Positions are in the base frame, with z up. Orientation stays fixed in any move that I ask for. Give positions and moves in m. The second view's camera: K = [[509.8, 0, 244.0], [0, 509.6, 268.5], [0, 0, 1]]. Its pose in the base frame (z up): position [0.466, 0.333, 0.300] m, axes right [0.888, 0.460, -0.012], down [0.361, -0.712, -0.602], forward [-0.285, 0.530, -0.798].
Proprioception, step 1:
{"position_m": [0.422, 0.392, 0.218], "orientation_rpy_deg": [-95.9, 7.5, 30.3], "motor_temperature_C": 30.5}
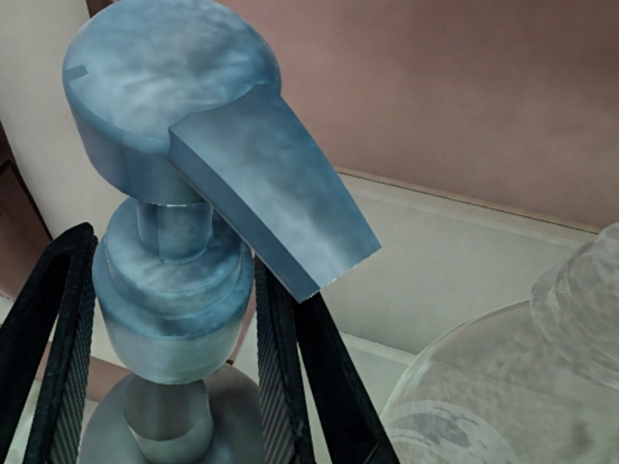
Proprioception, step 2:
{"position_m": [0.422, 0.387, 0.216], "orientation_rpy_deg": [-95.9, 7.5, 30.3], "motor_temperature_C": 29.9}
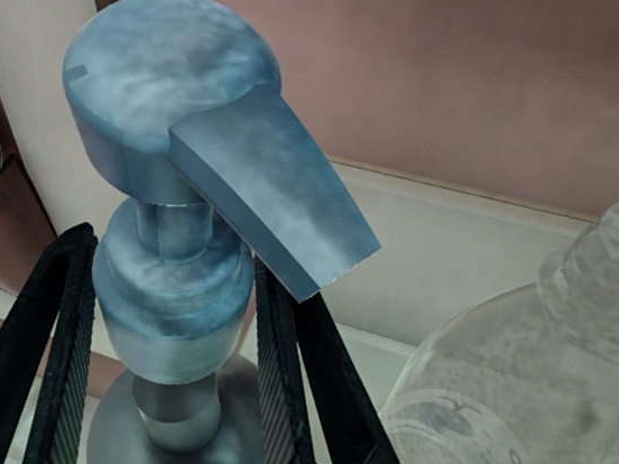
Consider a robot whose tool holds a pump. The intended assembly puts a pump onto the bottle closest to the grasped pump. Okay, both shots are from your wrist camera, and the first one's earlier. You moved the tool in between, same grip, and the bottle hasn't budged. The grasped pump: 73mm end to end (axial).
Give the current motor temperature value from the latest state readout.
29.9 C
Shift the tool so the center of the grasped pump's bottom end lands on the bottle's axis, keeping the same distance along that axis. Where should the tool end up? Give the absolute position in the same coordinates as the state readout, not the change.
[0.417, 0.386, 0.216]
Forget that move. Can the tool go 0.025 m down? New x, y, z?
[0.422, 0.387, 0.191]
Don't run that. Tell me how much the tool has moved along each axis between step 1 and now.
[0.000, -0.005, -0.002]
